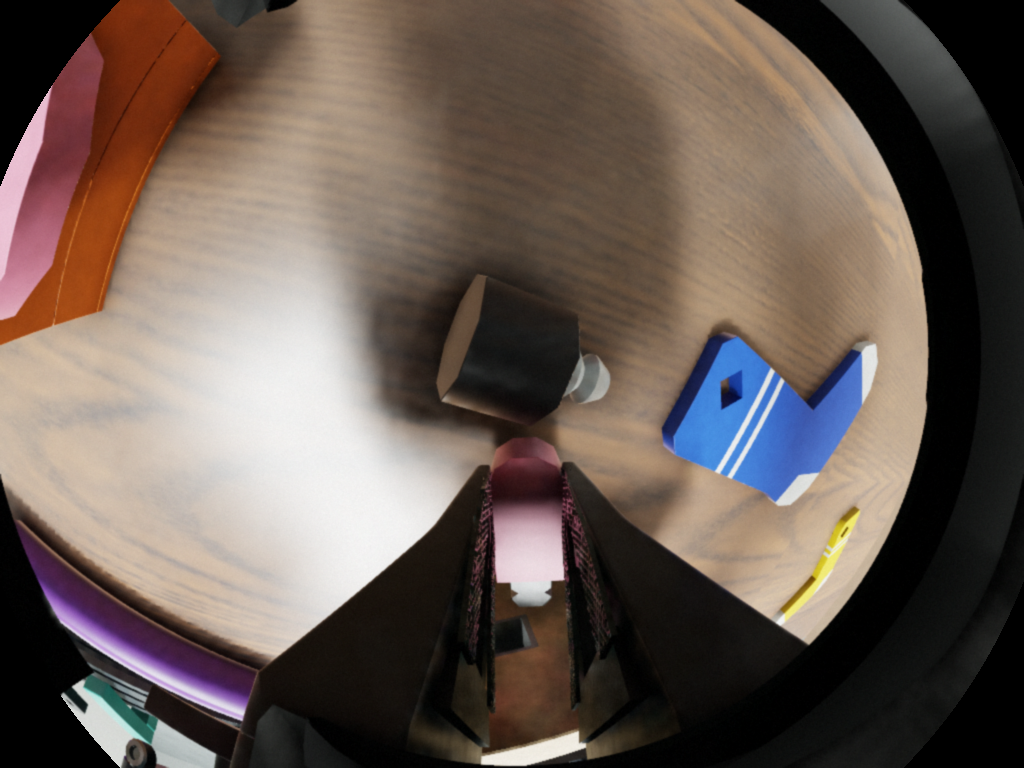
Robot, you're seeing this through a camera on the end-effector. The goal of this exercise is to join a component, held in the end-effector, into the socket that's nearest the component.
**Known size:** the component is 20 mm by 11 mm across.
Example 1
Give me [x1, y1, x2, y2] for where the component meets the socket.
[400, 350, 750, 700]
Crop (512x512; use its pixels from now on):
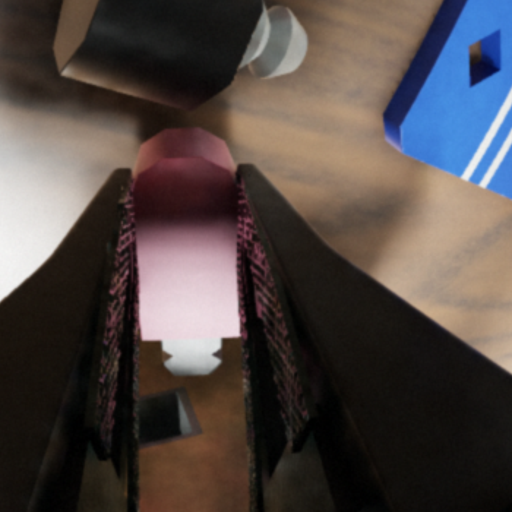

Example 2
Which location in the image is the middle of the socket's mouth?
(139, 422)

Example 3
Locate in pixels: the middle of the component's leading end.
(192, 367)

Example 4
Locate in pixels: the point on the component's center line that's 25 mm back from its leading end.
(189, 290)

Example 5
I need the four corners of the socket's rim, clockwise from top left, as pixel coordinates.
(89, 410), (177, 391), (192, 431), (98, 453)

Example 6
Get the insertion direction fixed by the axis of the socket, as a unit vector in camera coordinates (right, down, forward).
[0.05, 0.94, 0.34]

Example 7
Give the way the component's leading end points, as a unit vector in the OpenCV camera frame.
[0.06, 0.95, 0.30]

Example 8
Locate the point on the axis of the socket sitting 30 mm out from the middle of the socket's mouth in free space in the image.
(126, 343)

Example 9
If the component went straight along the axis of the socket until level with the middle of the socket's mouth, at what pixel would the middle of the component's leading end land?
(193, 392)

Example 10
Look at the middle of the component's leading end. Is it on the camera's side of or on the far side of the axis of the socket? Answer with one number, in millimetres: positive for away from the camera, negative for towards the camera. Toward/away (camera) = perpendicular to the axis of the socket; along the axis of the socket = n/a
7.5

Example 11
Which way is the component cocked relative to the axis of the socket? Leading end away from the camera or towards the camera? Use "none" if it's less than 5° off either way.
none

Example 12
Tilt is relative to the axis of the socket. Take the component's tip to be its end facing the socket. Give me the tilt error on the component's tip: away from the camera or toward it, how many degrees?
Toward the camera, 2°

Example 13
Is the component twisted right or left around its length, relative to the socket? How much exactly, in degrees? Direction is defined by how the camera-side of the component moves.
16° left

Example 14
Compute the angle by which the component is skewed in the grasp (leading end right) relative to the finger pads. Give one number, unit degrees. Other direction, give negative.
1
